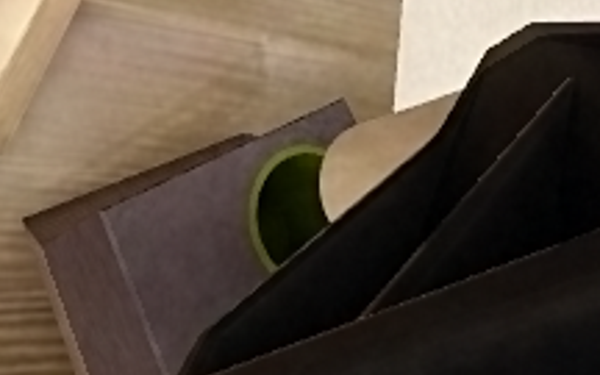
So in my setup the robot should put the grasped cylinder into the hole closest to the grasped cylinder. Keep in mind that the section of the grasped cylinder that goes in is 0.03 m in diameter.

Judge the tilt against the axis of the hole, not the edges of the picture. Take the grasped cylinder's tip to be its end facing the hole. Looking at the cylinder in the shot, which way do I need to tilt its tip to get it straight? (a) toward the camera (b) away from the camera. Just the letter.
a
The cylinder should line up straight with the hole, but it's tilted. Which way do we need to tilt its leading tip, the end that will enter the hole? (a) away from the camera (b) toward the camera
b
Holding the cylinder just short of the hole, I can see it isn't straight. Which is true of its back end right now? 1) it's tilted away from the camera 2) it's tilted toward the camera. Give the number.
2
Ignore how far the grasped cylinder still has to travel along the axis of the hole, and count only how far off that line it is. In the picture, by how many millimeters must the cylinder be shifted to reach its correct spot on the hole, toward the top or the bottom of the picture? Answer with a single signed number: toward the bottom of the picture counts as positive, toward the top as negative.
+1.6 mm
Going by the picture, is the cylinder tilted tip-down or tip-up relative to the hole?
tip-up
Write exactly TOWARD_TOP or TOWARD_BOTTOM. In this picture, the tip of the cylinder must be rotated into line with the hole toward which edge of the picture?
TOWARD_BOTTOM
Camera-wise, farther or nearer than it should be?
Farther
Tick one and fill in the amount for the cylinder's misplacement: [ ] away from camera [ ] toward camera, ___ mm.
Away from camera, 3.8 mm
